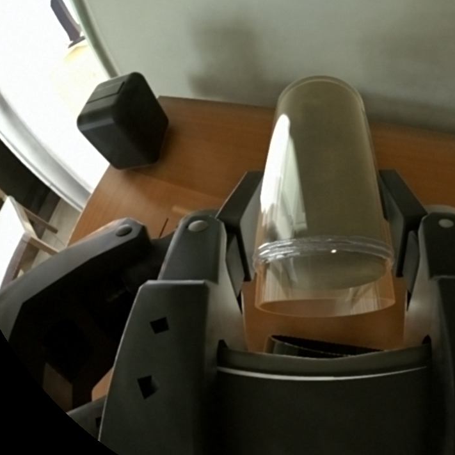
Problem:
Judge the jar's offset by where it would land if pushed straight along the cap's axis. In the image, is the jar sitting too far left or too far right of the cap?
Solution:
Left
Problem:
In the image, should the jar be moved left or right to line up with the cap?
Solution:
Right
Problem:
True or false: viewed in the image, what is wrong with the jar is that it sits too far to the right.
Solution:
False
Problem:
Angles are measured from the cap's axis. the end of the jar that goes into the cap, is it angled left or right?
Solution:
right
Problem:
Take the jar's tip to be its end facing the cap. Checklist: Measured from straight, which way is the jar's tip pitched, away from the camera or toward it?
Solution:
The tip is pitched 5° toward the camera.
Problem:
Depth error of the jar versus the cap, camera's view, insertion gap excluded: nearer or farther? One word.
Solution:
nearer
